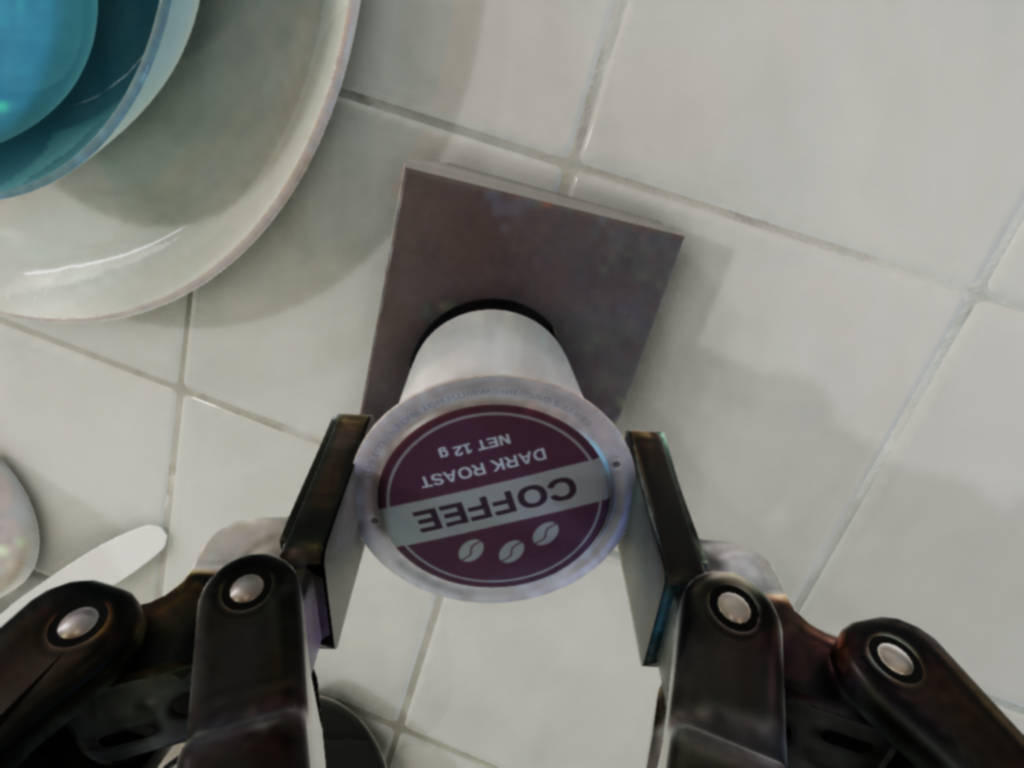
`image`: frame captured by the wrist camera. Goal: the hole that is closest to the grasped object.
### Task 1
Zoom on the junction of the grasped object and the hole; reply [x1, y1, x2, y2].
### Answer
[370, 200, 720, 550]
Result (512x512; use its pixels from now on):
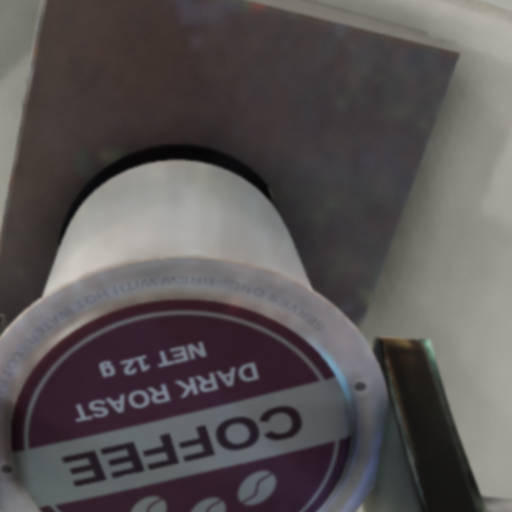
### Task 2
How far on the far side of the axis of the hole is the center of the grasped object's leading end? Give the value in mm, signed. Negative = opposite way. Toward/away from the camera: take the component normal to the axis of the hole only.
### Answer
-2.6
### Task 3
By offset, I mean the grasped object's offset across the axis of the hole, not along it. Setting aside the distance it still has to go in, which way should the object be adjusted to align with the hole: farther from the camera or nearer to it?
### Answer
Farther
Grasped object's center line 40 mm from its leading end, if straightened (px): [215, 396]
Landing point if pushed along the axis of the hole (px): [171, 241]
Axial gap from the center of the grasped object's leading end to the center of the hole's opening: 8.6 mm
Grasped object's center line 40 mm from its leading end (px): [180, 414]
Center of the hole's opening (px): [174, 255]
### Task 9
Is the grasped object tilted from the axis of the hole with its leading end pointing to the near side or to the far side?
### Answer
Near side
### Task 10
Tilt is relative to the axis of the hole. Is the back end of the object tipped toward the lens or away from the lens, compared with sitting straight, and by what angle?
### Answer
Away from the lens, 1.9°
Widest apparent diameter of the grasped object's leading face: 228 px
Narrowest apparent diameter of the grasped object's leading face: 200 px
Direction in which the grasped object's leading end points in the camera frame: [-0.04, -0.48, 0.87]
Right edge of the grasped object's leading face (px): [288, 237]
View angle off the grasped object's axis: 28.5°
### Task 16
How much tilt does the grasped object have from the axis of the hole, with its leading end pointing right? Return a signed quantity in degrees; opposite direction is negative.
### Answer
6.9
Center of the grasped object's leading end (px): [177, 262]
